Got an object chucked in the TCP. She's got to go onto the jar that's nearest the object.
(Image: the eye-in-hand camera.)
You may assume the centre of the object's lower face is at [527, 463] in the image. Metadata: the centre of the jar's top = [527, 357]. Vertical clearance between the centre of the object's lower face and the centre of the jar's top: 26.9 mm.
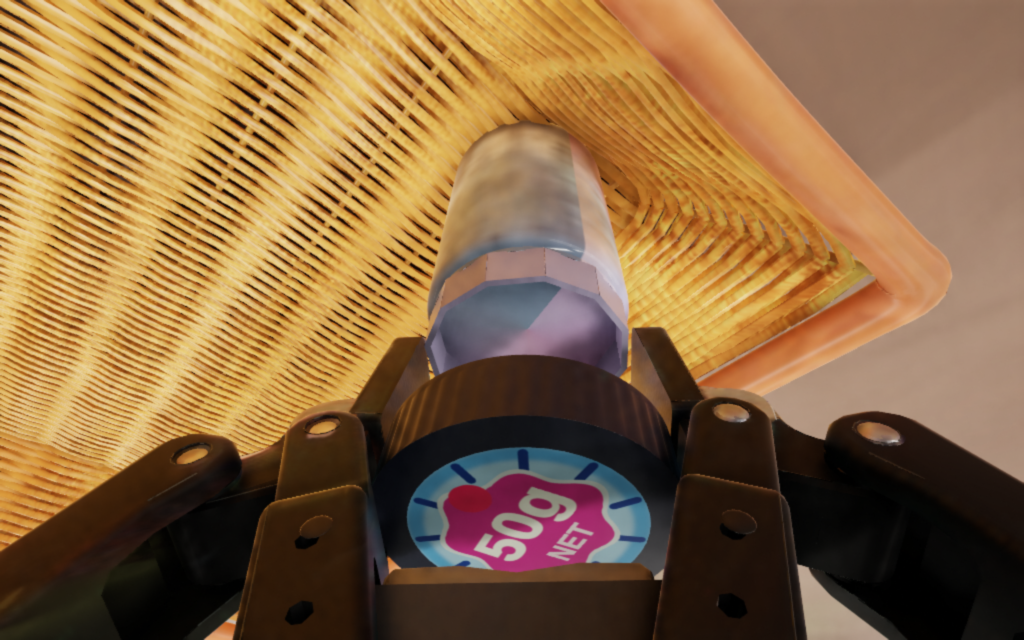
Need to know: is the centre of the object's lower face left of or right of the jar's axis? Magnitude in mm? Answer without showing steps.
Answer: 0 mm

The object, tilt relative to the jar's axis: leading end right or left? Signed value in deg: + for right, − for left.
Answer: 1

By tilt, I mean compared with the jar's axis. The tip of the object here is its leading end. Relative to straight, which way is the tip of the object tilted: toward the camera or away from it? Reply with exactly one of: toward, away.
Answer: away

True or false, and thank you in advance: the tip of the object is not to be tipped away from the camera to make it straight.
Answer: True
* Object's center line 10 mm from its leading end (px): [526, 511]
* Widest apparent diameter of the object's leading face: 284 px
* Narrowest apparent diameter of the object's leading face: 192 px
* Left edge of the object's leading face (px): [388, 460]
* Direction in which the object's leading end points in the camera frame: [0.04, -0.56, 0.82]
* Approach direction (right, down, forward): [0.03, -0.67, 0.74]
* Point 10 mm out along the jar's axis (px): [527, 392]
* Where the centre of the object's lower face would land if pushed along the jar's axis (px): [528, 357]
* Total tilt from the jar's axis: 8 degrees
